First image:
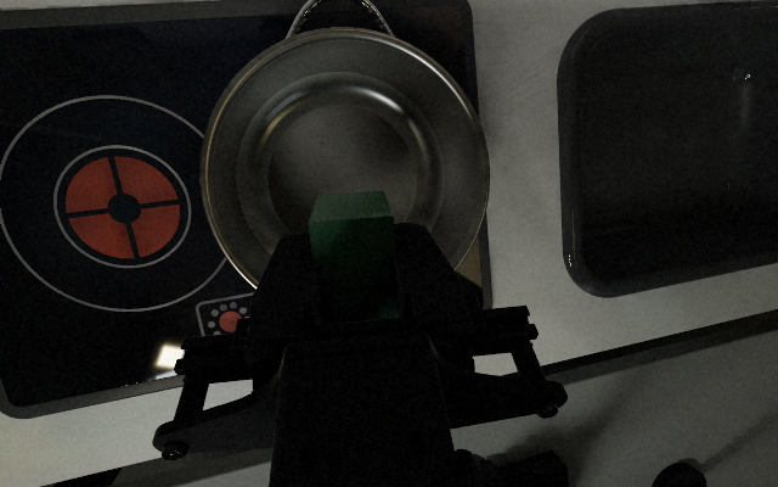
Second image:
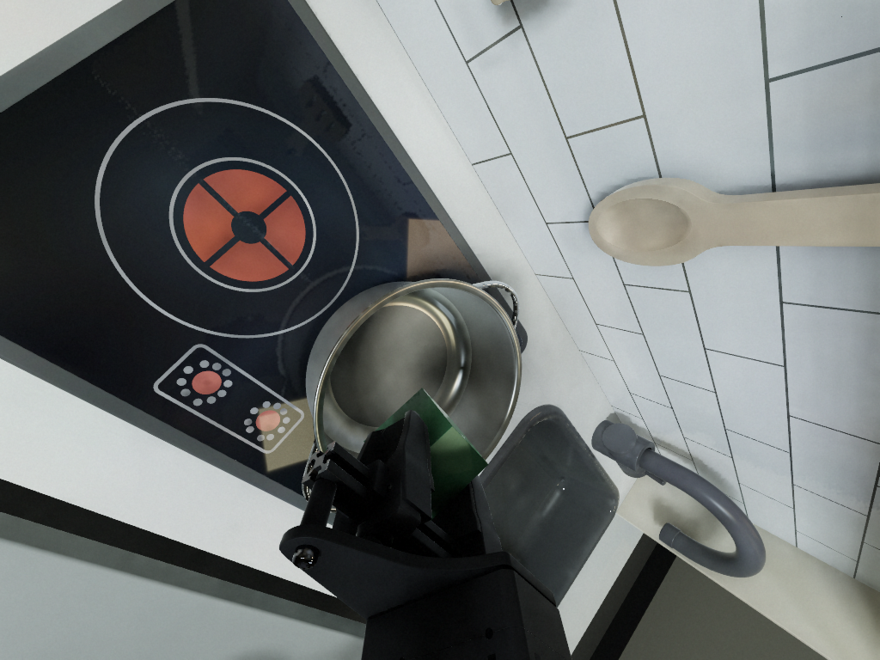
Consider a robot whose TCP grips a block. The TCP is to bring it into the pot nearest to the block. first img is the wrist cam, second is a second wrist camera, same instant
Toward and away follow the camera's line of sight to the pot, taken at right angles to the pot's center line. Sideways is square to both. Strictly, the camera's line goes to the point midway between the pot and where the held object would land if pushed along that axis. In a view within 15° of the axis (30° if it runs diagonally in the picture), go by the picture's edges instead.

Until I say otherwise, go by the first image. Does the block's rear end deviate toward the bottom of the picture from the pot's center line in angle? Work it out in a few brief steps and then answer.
Leading end at (354, 235)
30 mm back along its center line: (355, 263)
If it were straight, that would be at (365, 249)
The difference has a component of 14.3 px toward the bottom of the picture
At about 2.89 px/mm, that's 14.3 / 2.89 = 4.9 mm
Its rear end leans asin(4.9 / 30) = 9° that way, so its leading end points toward the top of the picture
=> yes
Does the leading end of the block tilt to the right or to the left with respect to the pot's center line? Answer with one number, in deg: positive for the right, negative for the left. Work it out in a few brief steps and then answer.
Leading end at (354, 235)
30 mm back along its center line: (355, 263)
If it were straight, that would be at (365, 249)
The difference has a component of 9.9 px to the left
At about 2.93 px/mm, that's 9.9 / 2.93 = 3.4 mm
Its rear end leans asin(3.4 / 30) = 7° that way, so its leading end points to the right
=> 7
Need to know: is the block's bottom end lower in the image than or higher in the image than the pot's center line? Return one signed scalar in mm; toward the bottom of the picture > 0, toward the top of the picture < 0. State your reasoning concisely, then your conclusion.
Leading end at (354, 235), pot at (356, 184)
Gap along the axis ≈ 6.2 mm
Pushed straight in, it lands at (353, 233)
Its miss has a component of 49.4 px toward the bottom of the picture
Scale that way ≈ 2.36 px/mm
Offset = 49.4 / 2.36 = 20.9 mm
=> 20.9
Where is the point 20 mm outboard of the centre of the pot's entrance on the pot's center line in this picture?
(362, 185)
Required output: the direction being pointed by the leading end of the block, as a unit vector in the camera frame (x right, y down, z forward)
[-0.09, -0.34, 0.94]
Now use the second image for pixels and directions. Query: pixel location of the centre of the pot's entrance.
(435, 397)
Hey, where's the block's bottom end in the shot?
(410, 430)
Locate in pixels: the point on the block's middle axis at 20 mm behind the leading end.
(422, 453)
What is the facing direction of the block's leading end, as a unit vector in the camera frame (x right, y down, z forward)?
[-0.35, -0.23, 0.91]
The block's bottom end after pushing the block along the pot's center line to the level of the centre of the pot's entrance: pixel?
(404, 425)
